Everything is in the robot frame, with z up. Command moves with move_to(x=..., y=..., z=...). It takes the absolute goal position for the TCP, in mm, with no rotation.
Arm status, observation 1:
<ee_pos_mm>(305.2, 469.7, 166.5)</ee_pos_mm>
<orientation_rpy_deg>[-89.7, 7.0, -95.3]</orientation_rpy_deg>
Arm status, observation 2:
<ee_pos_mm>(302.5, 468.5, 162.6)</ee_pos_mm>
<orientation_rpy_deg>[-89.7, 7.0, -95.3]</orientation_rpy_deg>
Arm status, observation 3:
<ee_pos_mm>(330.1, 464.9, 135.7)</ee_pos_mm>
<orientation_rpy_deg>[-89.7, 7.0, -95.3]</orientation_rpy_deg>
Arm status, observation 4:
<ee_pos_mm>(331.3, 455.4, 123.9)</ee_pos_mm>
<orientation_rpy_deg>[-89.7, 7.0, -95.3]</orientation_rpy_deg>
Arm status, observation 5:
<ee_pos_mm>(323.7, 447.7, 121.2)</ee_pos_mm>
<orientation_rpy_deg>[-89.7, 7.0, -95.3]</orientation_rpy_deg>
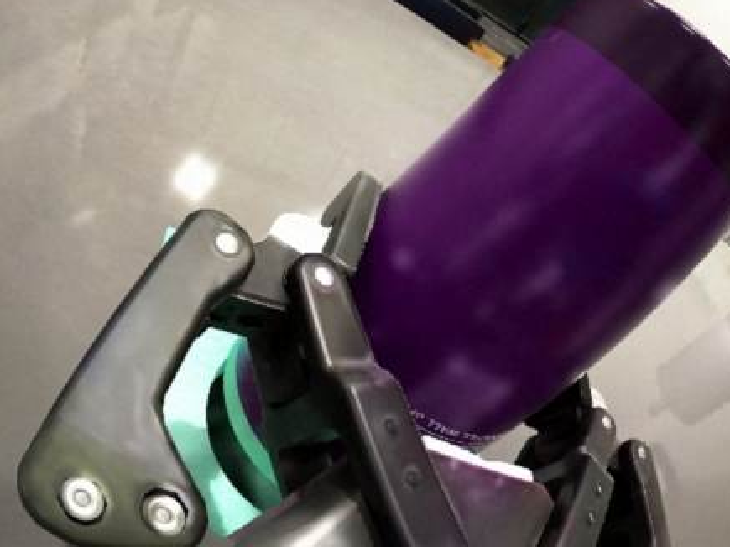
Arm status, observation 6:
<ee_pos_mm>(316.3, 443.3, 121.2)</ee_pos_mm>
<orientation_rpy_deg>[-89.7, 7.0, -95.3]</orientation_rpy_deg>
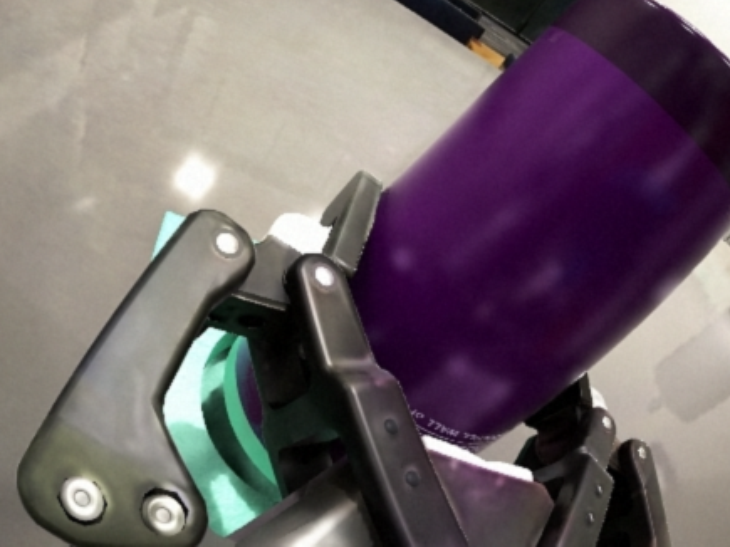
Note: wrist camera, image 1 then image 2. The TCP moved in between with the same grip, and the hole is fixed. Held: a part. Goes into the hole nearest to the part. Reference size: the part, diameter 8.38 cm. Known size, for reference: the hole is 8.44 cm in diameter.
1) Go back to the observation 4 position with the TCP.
move_to(x=331.3, y=455.4, z=123.9)
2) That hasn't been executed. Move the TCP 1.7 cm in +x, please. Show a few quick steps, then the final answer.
Now at (316.3, 443.3, 121.2)
Move by (17.0, 0.0, 0.0)
x: 316.3 + 17.0 = 333.3
y: 443.3 + 0.0 = 443.3
z: 121.2 + 0.0 = 121.2
Answer: move_to(x=333.3, y=443.3, z=121.2)
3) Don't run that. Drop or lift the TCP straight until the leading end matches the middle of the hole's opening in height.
move_to(x=316.3, y=443.3, z=112.2)
